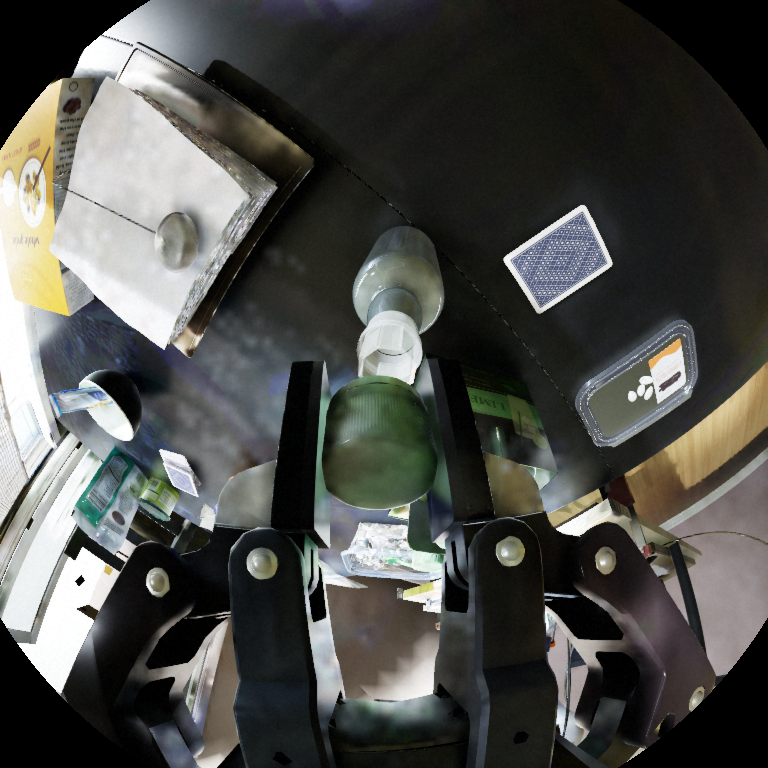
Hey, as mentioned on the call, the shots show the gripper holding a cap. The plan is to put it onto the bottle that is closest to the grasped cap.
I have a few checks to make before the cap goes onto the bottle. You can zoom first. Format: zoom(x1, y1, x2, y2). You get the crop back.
zoom(230, 250, 550, 570)
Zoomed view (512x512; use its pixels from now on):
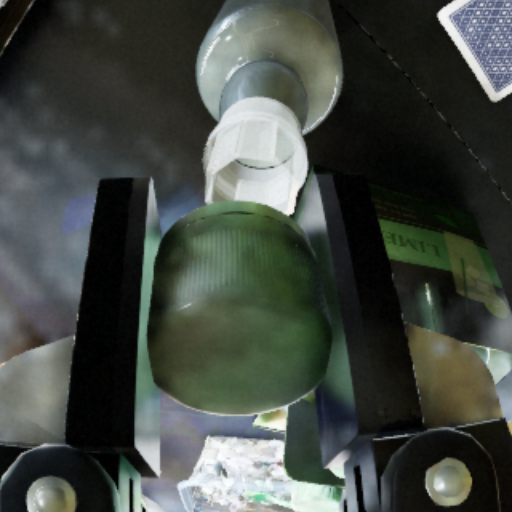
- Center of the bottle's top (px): (250, 192)
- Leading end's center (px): (234, 267)
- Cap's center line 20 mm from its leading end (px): (239, 365)
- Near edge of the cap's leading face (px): (244, 199)
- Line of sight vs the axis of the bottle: 36 degrees
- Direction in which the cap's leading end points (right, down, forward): [-0.05, -0.55, 0.84]
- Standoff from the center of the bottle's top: 29.4 mm
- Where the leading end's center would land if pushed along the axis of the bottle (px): (251, 166)

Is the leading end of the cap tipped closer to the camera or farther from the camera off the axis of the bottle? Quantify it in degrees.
Farther, 6 degrees

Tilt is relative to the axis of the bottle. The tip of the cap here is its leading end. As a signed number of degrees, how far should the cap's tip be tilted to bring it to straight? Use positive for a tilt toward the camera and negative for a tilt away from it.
+6°

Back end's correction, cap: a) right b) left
b

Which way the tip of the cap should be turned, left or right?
It should be turned to the right.

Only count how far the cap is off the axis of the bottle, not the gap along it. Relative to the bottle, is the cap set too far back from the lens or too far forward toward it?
Too far forward toward the lens, 6.4 mm.

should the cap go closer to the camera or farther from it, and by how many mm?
farther from the camera, 6.4 mm
